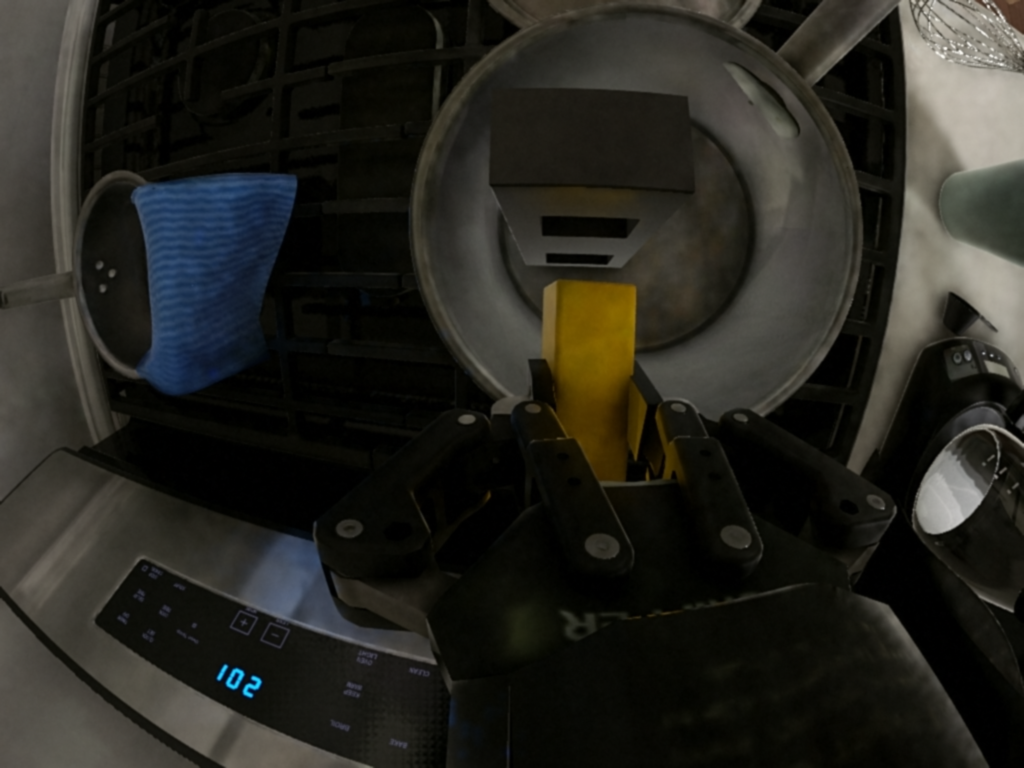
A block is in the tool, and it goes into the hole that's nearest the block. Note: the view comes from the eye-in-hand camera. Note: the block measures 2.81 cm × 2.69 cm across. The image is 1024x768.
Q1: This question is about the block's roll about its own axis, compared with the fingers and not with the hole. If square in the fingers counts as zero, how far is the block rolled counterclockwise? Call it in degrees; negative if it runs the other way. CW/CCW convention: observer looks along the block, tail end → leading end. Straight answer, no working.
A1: -4

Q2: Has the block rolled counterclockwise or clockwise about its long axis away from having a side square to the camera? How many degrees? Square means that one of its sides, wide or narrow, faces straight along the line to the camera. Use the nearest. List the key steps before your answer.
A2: Across its leading end, its midline runs from [549, 283] to [623, 288]
Square to the camera, that would run from [549, 284] to [626, 287]
So it's rolled about 15° clockwise
Final answer: Clockwise, 15 degrees

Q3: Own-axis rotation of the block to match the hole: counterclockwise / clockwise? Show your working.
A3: Across its leading end, its midline runs from [549, 283] to [623, 288]
Matched to the hole, that would run from [548, 284] to [625, 287]
So it's rolled about 11° clockwise
Final answer: Counterclockwise

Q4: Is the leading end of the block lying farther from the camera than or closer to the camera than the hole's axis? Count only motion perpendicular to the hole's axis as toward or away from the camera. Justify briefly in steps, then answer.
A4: Leading end at [587, 285], hole at [587, 227]
Gap along the axis ≈ 19.8 mm
Pushed straight in, it lands at [587, 232]
Its miss has a component of 4.7 px farther from the camera
Scale that way ≈ 0.62 px/mm
Offset = 4.7 / 0.62 = 7.6 mm
Final answer: Farther

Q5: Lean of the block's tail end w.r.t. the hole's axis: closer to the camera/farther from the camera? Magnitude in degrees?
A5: Closer, 1 degree

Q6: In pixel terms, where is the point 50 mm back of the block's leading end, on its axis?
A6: [582, 422]

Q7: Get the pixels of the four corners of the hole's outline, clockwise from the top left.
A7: [538, 215], [640, 219], [626, 238], [542, 236]

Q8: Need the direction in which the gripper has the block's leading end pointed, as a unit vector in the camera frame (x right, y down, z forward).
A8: [0.03, -0.99, -0.10]
